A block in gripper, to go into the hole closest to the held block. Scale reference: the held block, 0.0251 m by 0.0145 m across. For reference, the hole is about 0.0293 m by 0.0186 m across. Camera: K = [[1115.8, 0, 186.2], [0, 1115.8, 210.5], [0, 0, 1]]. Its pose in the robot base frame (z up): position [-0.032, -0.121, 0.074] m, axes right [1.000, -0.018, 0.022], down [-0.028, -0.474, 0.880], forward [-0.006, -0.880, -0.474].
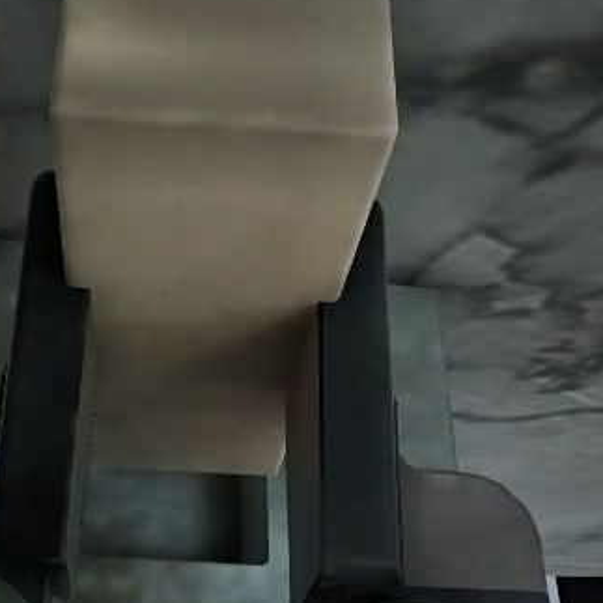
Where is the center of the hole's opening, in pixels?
x=162, y=488
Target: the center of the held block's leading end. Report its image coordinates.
x=182, y=419
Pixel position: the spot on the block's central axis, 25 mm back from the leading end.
x=192, y=336
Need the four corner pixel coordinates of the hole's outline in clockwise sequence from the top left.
x=57, y=411, x=266, y=429, x=269, y=566, x=47, y=552
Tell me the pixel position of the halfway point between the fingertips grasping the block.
x=200, y=228
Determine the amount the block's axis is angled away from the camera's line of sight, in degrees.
22
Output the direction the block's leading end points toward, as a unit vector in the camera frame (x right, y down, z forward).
[-0.05, 0.53, 0.85]
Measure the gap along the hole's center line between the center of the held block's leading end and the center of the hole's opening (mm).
7.0
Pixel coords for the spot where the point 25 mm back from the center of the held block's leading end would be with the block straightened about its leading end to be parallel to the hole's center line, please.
x=232, y=350
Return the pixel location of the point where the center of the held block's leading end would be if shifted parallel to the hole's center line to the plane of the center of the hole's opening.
x=170, y=435
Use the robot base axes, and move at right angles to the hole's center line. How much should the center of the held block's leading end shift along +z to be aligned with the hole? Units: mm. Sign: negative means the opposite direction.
7.3
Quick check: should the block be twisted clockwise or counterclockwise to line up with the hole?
counterclockwise
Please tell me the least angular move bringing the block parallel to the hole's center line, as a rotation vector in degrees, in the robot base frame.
[3, -1, -10]
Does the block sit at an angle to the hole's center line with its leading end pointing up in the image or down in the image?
Down
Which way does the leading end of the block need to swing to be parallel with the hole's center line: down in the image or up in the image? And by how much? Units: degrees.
3 degrees up
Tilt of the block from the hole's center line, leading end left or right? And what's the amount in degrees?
10 degrees right
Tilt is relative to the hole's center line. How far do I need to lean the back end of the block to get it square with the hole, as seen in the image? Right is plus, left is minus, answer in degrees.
10°
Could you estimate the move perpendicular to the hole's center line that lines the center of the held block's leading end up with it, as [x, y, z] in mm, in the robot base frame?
[-1.3, 0.3, 7.3]
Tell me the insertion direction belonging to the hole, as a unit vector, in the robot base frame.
[-0.25, -0.97, 0.00]
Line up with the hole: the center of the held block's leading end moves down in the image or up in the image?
Down
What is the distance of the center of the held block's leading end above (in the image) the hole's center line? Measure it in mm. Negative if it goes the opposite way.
7.3
